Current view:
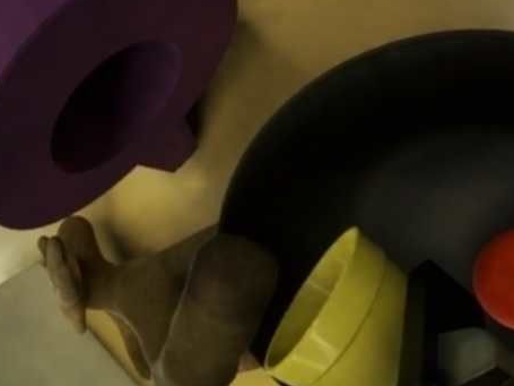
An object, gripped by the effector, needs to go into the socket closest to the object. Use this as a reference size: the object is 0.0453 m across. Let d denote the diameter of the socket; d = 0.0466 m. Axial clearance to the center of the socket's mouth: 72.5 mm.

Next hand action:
Swing the object's tail end 10° down in the image and 5° farther from the camera, pivoting on its leading end. Move the object 2 mm farther from the camera. Then slide it straight in.
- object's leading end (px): (308, 297)
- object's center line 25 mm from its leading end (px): (384, 343)
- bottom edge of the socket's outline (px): (63, 173)
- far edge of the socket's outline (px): (141, 133)
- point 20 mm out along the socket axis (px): (164, 157)
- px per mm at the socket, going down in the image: 3.7
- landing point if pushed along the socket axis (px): (116, 107)
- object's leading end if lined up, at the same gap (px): (306, 295)
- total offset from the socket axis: 2 mm
